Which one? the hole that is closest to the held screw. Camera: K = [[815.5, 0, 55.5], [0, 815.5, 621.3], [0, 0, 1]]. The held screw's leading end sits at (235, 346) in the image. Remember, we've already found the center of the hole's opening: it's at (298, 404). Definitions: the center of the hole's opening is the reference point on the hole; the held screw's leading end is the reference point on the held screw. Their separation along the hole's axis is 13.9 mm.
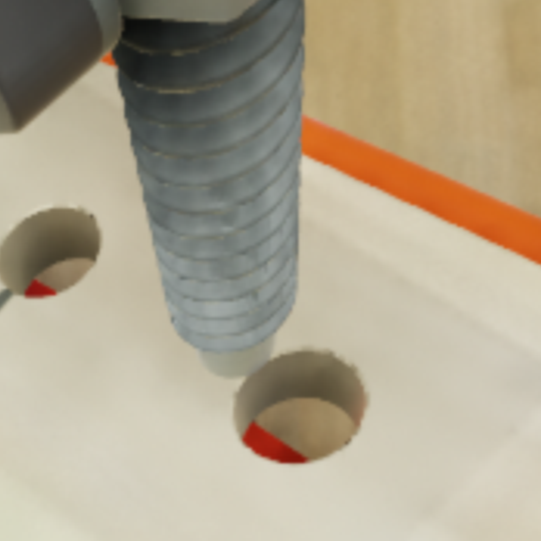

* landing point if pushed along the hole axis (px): (245, 420)
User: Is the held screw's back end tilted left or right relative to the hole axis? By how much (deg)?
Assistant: right, 1 degree
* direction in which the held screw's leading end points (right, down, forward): [0.26, 0.23, 0.94]
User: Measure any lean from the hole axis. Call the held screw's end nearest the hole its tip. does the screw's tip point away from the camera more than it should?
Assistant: yes
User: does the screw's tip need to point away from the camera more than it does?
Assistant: no
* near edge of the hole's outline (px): (302, 462)
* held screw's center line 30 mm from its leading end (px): (210, 77)
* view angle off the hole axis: 31 degrees
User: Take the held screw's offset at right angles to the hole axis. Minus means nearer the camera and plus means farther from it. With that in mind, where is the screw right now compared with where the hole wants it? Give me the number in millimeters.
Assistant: -1.1 mm
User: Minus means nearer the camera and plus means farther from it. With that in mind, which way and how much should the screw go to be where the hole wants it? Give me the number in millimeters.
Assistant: +1.1 mm
